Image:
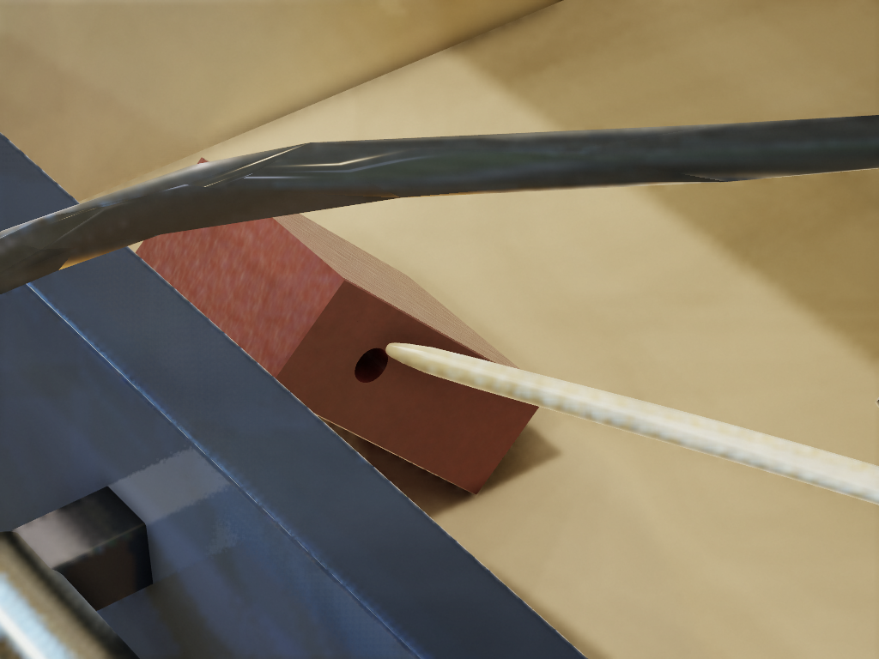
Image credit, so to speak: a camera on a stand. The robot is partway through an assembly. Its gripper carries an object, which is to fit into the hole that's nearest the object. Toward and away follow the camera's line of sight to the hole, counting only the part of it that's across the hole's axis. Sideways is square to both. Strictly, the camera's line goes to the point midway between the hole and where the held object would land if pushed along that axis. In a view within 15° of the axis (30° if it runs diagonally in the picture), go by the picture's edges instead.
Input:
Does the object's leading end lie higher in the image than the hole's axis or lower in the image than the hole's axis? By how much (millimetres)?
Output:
4.8 mm higher
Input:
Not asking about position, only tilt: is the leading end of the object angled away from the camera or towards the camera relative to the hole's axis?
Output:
Away
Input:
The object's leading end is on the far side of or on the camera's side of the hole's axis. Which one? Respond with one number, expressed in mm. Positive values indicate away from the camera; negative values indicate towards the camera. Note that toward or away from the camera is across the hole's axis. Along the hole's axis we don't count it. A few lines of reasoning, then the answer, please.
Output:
Leading end at (389,349), hole at (371,365)
Gap along the axis ≈ 7.1 mm
Pushed straight in, it lands at (369,331)
Its miss has a component of 23.8 px towards the camera
Scale that way ≈ 3.37 px/mm
Offset = 23.8 / 3.37 = 7.1 mm
So: -7.1
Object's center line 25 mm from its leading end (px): (456,368)
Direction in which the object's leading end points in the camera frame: [-0.52, -0.14, 0.84]
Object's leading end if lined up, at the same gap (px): (391,382)
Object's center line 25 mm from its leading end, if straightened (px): (463,412)
